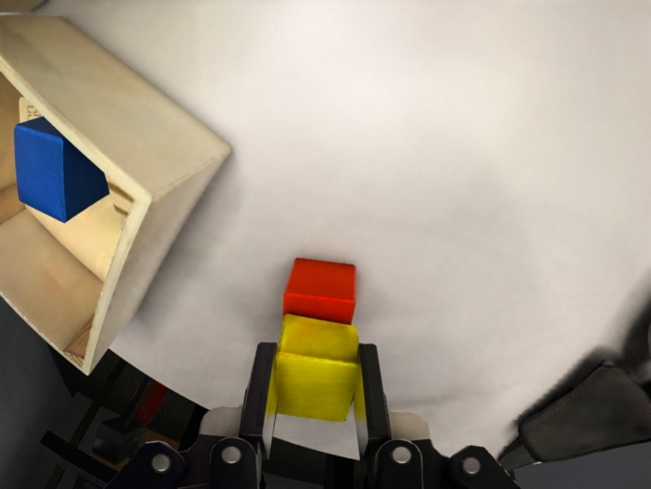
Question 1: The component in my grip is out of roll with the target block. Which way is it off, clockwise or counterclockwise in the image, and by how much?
Clockwise, by 6°.
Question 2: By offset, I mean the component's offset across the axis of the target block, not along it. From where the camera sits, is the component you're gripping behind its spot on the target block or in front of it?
Behind
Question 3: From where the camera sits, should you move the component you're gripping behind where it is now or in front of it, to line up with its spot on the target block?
In front
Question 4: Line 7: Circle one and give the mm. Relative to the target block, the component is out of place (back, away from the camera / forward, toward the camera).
Back, away from the camera, 9.2 mm
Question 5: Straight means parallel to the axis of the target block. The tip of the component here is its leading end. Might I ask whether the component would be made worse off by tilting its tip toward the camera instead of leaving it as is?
No
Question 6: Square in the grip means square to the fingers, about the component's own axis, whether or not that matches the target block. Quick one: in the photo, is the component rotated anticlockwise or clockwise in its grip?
It's rotated clockwise in its grip.
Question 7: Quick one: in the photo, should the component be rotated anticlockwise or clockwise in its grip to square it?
It should be rotated anticlockwise in its grip.
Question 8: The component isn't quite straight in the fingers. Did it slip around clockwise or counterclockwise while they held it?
It slipped around clockwise, 10 degrees.
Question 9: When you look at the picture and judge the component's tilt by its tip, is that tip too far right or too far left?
The tip is too far left.
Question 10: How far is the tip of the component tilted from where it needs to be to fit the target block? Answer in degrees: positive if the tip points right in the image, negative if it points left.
-4°
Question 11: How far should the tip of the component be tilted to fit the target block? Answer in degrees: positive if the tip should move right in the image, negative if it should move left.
+4°
